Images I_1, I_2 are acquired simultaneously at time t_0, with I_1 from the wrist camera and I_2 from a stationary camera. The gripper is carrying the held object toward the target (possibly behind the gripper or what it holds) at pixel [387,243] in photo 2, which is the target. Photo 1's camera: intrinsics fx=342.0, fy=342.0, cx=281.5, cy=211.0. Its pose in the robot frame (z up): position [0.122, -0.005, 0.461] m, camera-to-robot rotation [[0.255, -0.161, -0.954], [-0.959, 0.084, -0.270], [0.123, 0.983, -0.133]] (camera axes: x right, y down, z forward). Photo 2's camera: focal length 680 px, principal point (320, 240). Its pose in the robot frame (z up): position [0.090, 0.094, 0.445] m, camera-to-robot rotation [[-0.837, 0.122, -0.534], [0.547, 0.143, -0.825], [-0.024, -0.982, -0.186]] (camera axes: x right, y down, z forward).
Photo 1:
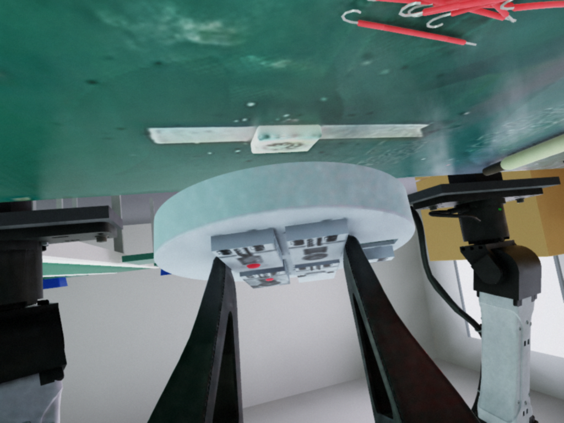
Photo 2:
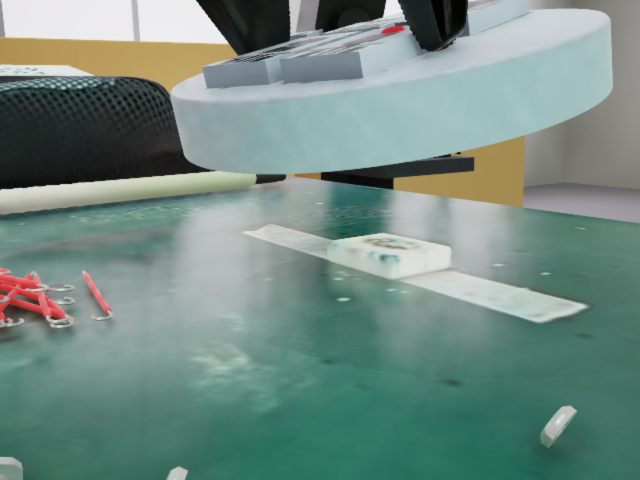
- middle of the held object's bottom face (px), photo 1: (284, 223)
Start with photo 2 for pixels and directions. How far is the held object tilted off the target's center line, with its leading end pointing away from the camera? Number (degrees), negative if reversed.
+11
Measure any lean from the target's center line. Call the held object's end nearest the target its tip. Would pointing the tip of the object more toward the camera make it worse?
No
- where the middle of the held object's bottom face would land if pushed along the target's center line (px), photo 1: (274, 141)
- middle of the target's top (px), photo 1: (285, 145)
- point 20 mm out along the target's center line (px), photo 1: (291, 186)
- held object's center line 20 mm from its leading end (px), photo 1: (290, 267)
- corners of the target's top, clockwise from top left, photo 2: (323, 240), (384, 231), (455, 246), (390, 257)
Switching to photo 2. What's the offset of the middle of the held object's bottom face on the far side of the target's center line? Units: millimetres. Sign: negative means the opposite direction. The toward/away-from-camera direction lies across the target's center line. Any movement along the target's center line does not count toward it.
-9
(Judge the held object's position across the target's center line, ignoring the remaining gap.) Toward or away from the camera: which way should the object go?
Away from the camera
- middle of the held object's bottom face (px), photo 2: (385, 107)
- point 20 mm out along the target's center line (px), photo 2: (387, 172)
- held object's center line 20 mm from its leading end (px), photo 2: (374, 27)
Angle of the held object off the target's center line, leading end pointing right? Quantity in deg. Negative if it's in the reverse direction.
+8
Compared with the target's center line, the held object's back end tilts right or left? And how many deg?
left, 8 degrees
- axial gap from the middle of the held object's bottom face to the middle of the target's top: 37 mm
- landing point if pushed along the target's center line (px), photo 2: (386, 249)
